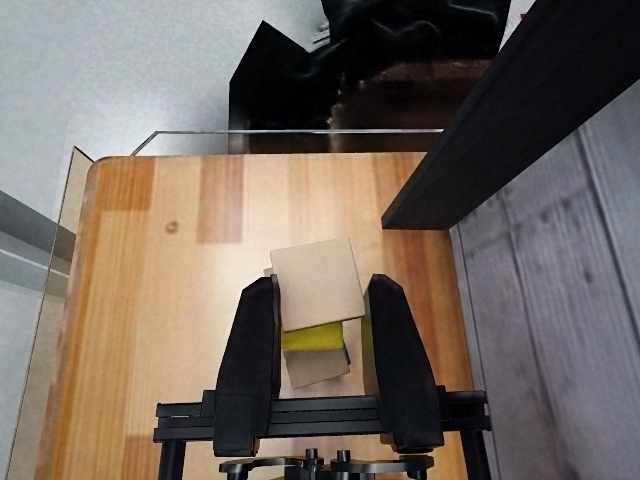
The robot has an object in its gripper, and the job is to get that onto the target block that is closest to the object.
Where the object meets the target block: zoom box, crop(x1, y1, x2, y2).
crop(220, 220, 400, 400)
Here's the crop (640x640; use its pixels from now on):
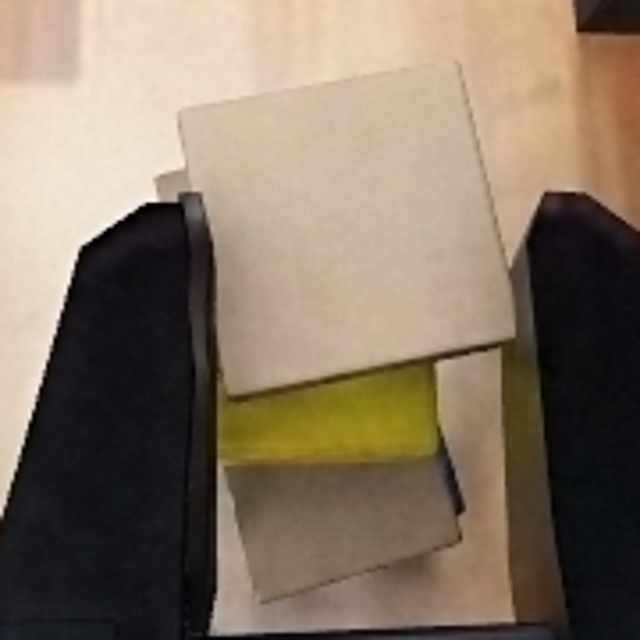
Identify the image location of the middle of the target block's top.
[310, 335]
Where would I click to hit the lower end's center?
[340, 242]
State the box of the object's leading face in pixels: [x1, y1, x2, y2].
[182, 91, 501, 405]
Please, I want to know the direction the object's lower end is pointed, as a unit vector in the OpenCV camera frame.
[-0.07, 0.28, 0.96]
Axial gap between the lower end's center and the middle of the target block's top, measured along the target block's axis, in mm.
Can't tell exactly when looking along the axis: roughly 5 to 21 mm. A look from the side would help.
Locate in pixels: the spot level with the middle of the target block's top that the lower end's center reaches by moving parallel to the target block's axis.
[334, 263]
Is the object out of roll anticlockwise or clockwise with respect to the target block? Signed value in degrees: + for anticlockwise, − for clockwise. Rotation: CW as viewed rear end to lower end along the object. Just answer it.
+10.6
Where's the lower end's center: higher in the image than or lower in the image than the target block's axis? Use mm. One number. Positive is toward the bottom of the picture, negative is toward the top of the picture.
-8.4
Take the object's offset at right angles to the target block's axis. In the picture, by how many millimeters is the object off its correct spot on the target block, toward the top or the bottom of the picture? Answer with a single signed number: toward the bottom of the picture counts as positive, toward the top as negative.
-8.4 mm
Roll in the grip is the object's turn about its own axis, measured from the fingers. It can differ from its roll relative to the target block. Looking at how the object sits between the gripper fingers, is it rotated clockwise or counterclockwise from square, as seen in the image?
Counterclockwise
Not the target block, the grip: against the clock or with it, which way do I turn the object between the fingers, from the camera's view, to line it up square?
with
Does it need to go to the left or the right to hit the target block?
left
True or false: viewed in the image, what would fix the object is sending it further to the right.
False
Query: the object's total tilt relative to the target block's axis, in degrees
1.5°
